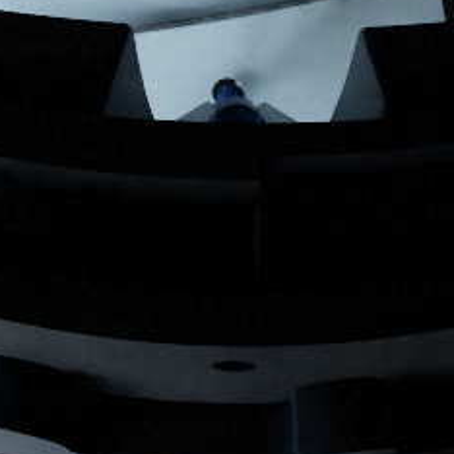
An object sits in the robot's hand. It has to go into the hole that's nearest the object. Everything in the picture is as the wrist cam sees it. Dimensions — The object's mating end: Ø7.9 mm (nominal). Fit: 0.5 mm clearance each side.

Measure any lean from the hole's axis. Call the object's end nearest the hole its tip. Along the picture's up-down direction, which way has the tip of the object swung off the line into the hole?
Upward

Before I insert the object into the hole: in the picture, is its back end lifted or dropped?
Dropped

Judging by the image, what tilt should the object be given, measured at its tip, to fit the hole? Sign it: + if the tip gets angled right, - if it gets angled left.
-5°
